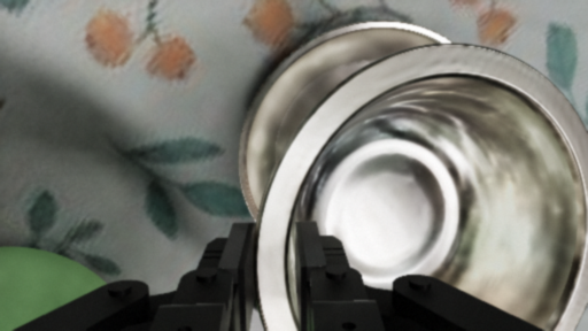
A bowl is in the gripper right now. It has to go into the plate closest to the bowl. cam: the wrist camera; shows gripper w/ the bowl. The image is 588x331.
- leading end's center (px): [386, 218]
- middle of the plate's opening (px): [372, 159]
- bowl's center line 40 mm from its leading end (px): [441, 243]
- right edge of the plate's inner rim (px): [490, 152]
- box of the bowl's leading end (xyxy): [307, 134, 459, 298]
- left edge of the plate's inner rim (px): [245, 166]
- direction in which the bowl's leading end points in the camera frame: [-0.29, -0.12, 0.95]
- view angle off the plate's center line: 27 deg
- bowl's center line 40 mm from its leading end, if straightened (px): [424, 271]
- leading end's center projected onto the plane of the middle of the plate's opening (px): [353, 169]
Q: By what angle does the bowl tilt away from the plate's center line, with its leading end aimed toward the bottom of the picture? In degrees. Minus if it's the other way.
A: 14
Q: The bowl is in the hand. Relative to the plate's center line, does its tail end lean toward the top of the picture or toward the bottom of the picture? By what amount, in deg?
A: up, 14 deg
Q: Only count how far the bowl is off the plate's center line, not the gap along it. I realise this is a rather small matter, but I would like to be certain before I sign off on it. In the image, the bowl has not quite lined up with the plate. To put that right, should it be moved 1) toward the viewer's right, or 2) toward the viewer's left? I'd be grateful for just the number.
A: 1
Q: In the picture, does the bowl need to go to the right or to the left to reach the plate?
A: It needs to go to the right.
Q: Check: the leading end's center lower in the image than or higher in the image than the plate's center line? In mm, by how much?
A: lower, 5.2 mm
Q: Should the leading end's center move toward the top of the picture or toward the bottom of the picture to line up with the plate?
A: up
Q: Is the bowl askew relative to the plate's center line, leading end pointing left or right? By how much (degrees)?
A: left, 8 deg
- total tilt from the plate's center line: 16 deg
